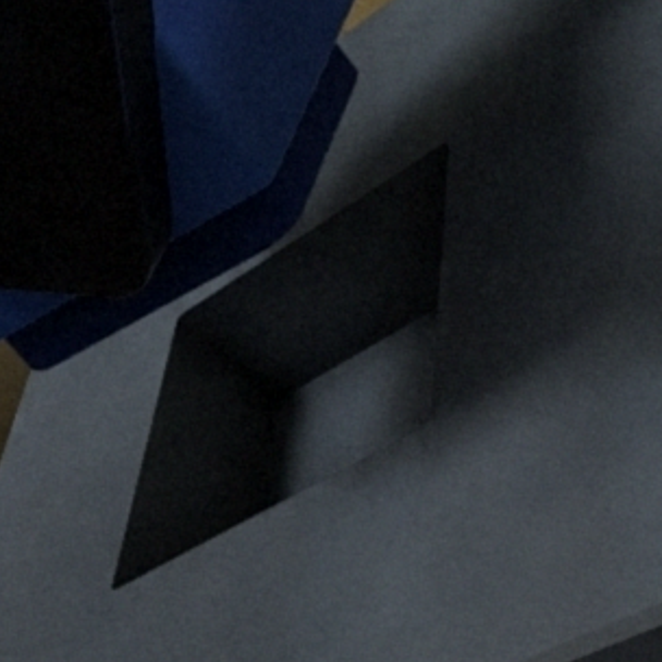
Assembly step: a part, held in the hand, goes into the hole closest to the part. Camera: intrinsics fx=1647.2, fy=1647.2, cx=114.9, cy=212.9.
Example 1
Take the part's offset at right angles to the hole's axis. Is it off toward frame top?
Yes
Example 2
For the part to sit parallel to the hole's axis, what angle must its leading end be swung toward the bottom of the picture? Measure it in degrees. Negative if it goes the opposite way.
-8.9
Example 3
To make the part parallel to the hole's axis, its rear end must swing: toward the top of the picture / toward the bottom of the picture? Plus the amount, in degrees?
8.9° down
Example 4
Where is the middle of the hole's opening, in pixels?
(283, 360)
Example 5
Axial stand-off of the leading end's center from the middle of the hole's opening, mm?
14.6 mm
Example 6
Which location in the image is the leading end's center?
(200, 219)
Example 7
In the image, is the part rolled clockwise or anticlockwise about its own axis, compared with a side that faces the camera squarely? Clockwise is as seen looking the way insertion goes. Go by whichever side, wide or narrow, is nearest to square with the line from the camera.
clockwise
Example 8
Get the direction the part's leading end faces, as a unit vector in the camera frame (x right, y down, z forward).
[0.63, 0.74, 0.23]
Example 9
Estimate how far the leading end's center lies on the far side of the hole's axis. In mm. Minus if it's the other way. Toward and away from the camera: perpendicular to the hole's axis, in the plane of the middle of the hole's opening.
-2.6
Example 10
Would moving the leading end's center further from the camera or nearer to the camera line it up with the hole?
further
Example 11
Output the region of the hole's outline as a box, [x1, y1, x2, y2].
[109, 139, 449, 593]
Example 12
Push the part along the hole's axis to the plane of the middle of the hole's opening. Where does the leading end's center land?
(328, 331)
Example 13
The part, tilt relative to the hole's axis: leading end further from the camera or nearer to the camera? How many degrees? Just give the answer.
5.2° nearer
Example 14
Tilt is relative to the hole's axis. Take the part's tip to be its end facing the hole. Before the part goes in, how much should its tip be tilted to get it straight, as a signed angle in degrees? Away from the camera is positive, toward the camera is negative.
+5.2°
